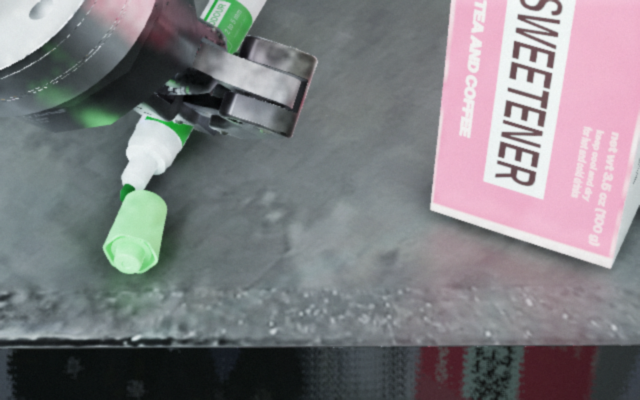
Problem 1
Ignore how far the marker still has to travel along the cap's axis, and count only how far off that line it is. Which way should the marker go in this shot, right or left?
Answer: It should go right.
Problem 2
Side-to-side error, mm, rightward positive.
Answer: -8 mm
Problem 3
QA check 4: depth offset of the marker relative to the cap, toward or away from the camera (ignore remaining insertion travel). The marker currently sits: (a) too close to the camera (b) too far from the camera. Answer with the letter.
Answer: b
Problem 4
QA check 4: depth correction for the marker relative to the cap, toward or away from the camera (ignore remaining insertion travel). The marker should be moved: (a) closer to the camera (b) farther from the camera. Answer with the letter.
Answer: a
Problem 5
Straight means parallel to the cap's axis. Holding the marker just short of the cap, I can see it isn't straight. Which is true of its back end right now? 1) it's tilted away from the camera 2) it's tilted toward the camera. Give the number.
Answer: 2
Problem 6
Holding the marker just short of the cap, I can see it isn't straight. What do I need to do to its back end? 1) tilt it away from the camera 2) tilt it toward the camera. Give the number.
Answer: 1
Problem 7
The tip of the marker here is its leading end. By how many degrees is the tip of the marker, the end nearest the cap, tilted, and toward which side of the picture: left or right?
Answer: 10.3° to the left
